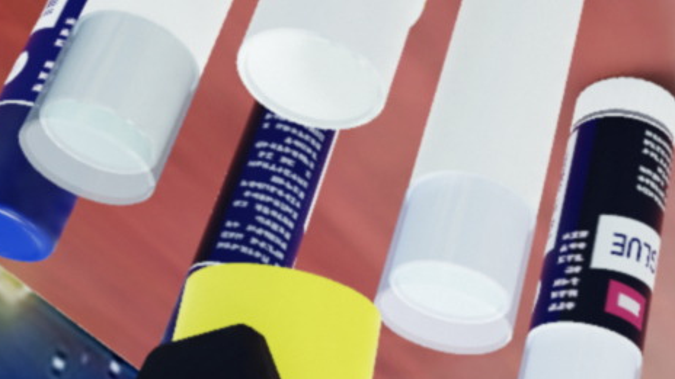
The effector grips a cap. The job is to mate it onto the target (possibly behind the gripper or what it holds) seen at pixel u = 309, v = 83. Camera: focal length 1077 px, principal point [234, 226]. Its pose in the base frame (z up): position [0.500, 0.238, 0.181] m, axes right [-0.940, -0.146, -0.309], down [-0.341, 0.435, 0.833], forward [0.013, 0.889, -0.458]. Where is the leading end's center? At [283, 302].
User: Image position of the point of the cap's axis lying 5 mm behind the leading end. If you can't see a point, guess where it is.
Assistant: [275, 339]

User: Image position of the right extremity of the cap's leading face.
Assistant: [379, 323]

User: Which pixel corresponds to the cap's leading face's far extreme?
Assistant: [270, 329]

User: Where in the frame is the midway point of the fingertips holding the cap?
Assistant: [268, 371]

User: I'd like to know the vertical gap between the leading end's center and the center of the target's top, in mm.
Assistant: 35.4 mm

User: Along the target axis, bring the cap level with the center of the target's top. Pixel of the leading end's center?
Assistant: [355, 86]

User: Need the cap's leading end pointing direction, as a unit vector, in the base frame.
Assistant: [0.12, -0.08, -0.99]

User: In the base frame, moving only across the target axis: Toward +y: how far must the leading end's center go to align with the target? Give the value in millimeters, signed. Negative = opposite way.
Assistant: 2.9

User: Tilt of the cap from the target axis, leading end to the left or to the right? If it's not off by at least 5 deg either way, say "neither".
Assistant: left

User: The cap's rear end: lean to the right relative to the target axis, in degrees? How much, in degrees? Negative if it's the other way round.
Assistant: 7

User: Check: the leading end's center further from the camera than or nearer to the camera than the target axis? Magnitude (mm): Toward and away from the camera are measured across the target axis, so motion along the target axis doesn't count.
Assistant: nearer, 2.7 mm

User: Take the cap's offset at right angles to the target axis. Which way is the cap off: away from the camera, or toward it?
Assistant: toward

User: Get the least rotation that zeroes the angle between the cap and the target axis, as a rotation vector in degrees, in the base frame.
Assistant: [5, 7, 0]
